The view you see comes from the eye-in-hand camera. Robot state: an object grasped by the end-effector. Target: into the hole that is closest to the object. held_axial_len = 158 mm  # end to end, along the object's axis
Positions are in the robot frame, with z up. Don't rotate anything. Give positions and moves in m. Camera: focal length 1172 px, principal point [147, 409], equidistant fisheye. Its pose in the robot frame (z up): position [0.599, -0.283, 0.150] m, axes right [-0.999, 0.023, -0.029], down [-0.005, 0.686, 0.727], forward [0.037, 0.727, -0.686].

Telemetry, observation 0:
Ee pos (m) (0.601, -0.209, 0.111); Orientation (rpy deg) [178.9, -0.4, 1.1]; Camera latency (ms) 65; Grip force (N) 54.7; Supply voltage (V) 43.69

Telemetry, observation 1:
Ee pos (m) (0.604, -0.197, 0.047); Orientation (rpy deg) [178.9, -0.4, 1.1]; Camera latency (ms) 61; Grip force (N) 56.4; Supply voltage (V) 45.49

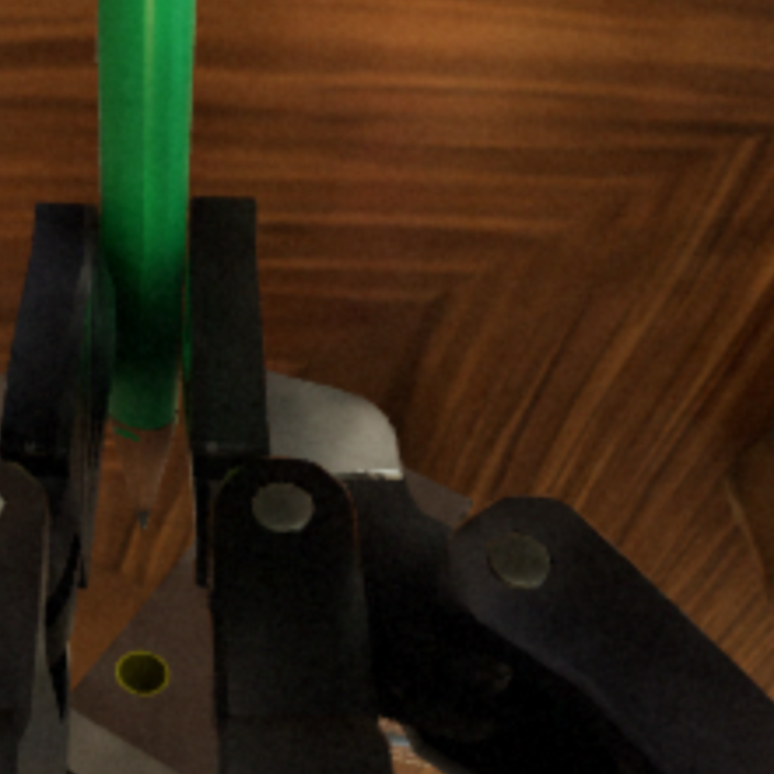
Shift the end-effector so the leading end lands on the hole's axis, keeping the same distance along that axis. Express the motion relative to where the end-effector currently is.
(0.000, 0.000, 0.004)

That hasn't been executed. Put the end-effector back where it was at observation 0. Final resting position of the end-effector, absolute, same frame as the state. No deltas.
(0.601, -0.209, 0.111)

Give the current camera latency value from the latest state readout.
61 ms
